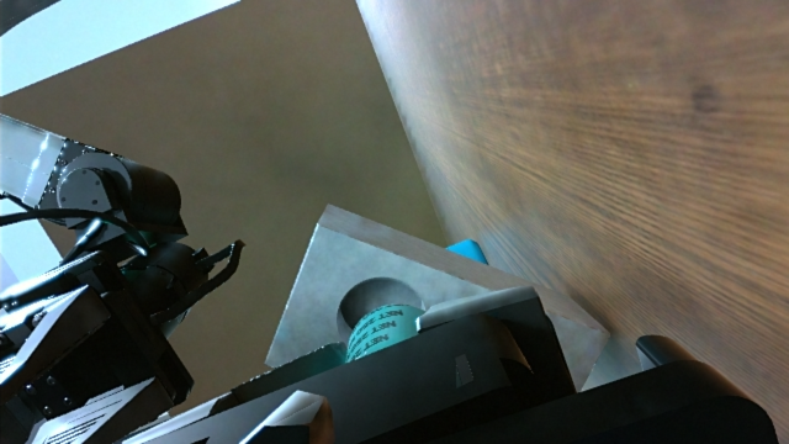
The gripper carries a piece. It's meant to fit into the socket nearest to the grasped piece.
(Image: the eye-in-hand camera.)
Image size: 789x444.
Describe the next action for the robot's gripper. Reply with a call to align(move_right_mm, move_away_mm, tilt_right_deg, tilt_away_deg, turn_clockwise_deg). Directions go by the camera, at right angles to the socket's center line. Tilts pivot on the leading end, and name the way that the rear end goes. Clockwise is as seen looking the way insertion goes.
align(-5.3, -1.0, 4, 1, 0)

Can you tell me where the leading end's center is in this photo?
[399, 349]

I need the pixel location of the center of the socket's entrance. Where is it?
[381, 319]

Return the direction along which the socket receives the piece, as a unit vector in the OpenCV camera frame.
[-0.05, -0.21, 0.98]

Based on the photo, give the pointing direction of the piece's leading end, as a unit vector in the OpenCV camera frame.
[0.02, -0.21, 0.98]

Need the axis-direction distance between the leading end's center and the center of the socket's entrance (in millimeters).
22.1 mm

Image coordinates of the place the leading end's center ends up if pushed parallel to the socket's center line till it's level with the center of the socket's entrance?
[395, 321]

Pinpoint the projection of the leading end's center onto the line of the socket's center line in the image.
[382, 347]
